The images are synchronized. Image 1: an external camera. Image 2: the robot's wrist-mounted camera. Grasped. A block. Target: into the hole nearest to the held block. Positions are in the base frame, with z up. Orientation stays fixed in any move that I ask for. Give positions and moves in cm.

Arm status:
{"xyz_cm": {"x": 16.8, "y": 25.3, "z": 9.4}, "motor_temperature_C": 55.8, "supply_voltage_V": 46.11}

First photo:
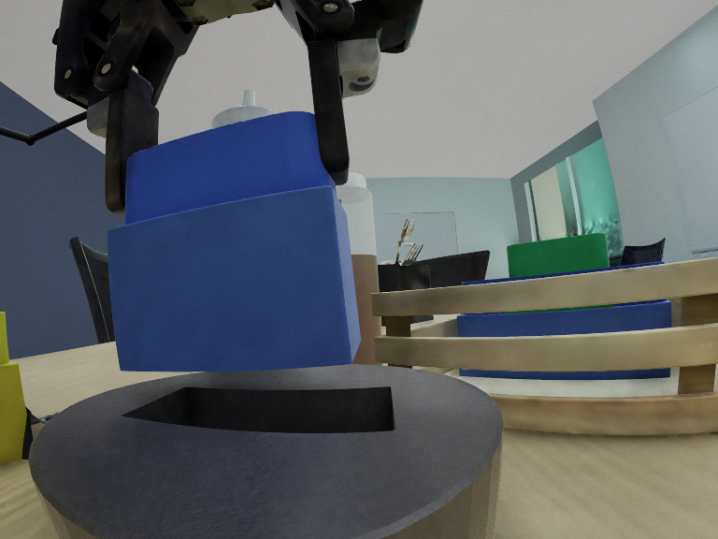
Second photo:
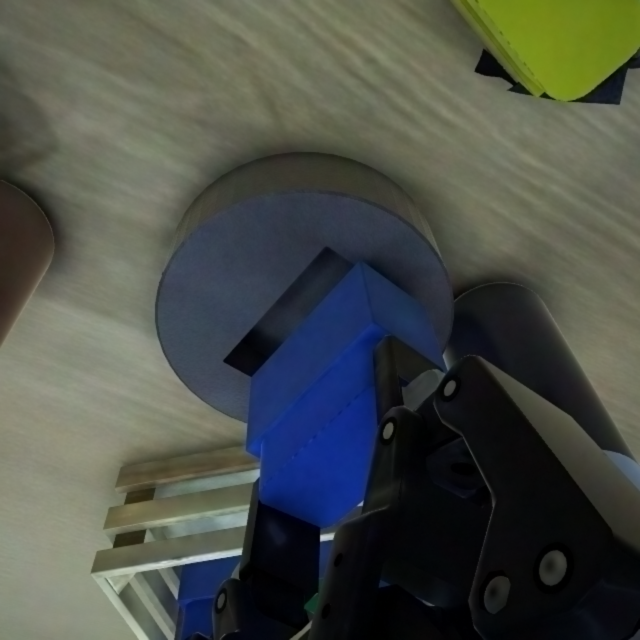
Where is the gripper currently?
{"x": 16.8, "y": 25.3, "z": 9.4}

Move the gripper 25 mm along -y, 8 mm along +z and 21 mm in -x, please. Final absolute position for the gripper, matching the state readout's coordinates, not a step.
{"x": 14.7, "y": 22.8, "z": 10.2}
